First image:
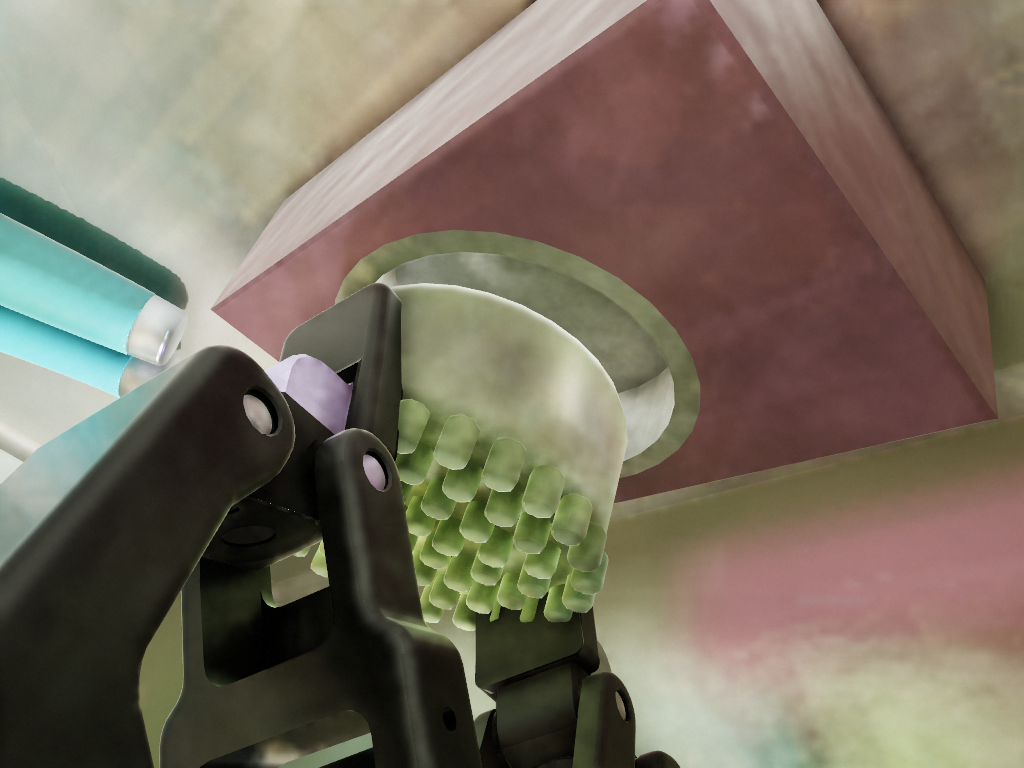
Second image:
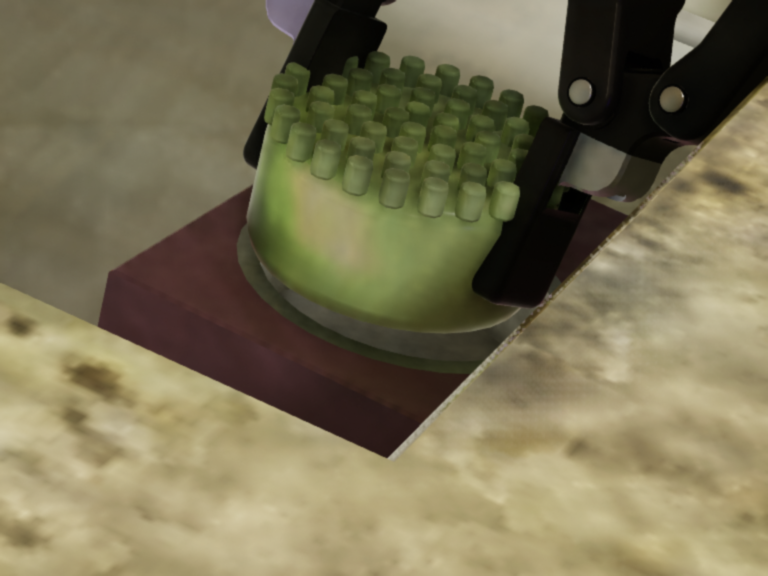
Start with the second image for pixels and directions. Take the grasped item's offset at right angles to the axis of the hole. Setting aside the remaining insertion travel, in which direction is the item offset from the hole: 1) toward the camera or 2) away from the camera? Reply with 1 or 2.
1
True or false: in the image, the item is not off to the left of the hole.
False
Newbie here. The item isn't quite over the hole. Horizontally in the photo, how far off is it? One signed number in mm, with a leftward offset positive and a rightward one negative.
+5 mm
